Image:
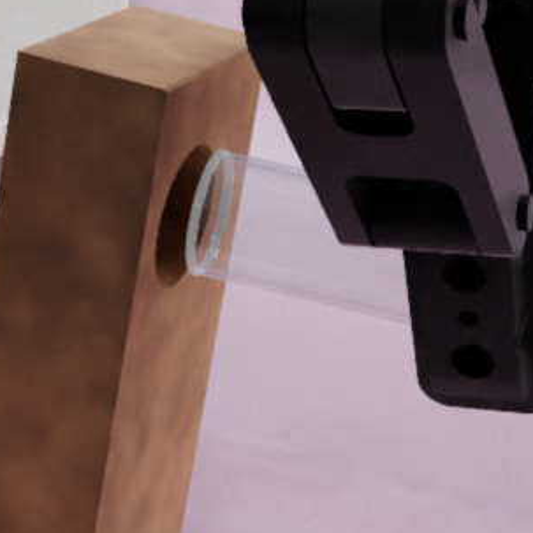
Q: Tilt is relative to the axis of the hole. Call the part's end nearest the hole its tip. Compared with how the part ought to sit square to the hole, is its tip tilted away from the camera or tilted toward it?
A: Toward it

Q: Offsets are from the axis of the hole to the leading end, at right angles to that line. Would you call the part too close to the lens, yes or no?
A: No

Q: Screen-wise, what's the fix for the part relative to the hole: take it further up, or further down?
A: Take it further down on the screen.

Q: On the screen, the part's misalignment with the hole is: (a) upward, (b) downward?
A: (a) upward

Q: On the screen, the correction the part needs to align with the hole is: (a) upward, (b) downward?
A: (b) downward

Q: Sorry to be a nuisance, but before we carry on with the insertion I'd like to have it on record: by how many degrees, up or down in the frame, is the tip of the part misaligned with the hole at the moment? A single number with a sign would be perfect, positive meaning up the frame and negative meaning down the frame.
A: -2.3°
